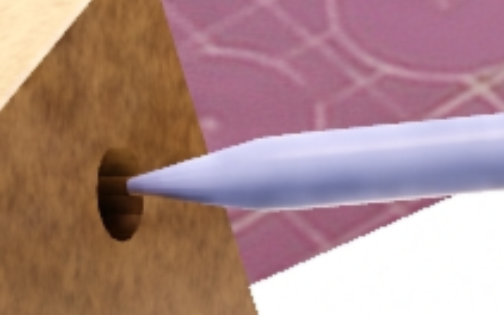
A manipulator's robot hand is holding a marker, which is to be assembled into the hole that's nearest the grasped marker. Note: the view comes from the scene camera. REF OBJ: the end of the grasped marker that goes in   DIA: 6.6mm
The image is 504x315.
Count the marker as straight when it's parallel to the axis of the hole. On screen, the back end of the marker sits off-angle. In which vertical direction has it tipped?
Up

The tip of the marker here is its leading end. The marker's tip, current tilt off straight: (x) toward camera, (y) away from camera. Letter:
y

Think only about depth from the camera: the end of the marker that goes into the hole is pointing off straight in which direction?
Away from the camera

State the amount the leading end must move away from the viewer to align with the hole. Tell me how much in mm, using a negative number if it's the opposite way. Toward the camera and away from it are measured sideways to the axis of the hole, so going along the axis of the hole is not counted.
2.7

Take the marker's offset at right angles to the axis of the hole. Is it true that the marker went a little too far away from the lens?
No
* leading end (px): (131, 186)
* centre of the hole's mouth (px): (120, 192)
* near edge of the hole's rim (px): (96, 193)
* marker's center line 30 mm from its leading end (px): (413, 160)
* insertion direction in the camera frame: [-0.88, 0.05, 0.47]
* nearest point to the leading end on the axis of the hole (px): (144, 191)
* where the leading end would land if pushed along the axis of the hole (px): (107, 188)
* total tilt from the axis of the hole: 3°
